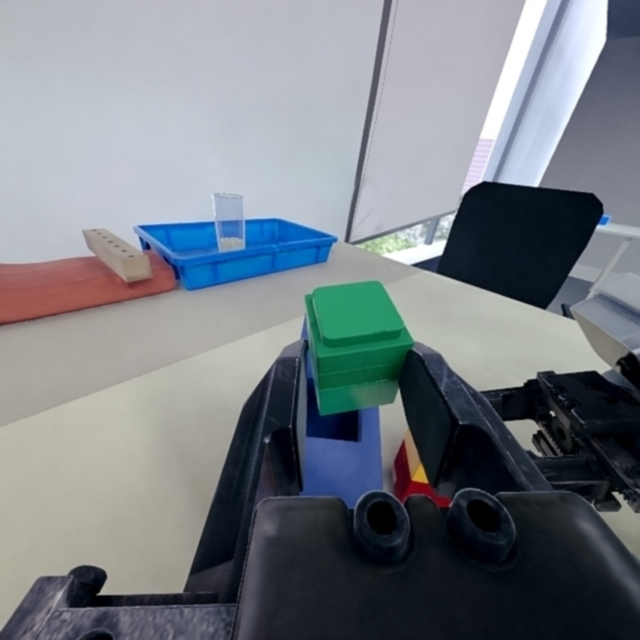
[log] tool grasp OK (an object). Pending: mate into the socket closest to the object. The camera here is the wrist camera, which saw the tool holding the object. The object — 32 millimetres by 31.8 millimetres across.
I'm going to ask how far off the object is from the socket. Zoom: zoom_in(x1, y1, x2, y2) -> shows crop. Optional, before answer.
zoom_in(180, 280, 420, 520)
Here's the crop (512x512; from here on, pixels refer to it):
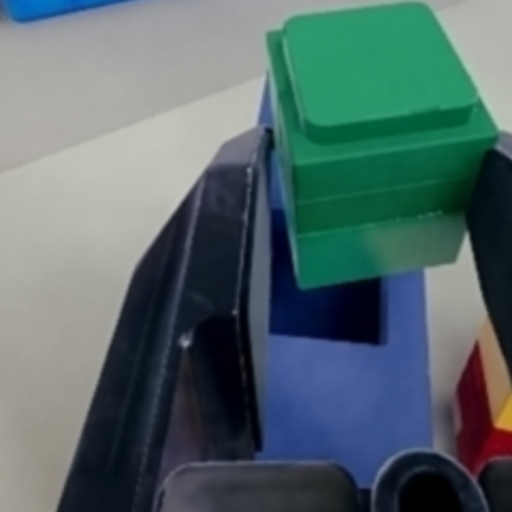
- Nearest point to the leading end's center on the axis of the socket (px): [321, 210]
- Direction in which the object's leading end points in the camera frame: [0.02, 0.72, 0.69]
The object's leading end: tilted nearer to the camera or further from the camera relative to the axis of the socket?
Nearer
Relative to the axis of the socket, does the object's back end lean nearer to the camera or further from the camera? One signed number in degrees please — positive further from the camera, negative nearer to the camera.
4
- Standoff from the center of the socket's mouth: 30.6 mm
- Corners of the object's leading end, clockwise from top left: [275, 161], [409, 141], [458, 263], [298, 290]
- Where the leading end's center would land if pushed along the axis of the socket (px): [353, 269]
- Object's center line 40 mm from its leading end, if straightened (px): [371, 82]
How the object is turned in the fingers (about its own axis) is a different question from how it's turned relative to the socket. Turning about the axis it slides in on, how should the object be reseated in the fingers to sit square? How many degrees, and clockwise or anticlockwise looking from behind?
9 degrees clockwise
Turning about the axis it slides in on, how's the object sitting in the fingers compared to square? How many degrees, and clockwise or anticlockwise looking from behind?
9 degrees anticlockwise
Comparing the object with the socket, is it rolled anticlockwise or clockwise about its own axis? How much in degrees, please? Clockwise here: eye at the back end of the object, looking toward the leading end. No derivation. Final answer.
Anticlockwise, 16°
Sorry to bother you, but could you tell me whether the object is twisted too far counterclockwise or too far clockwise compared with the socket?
Counterclockwise
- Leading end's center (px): [359, 208]
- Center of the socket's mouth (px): [322, 271]
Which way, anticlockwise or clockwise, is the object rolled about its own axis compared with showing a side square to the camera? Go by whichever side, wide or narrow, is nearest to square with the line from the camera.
Anticlockwise
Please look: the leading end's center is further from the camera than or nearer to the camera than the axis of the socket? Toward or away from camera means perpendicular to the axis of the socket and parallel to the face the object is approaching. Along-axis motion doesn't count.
Further
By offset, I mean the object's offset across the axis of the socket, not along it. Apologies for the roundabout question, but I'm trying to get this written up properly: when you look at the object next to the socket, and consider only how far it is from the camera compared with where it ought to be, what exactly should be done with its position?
Move it closer to the camera
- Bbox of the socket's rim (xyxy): [246, 208, 388, 346]
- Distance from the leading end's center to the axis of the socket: 8.1 mm
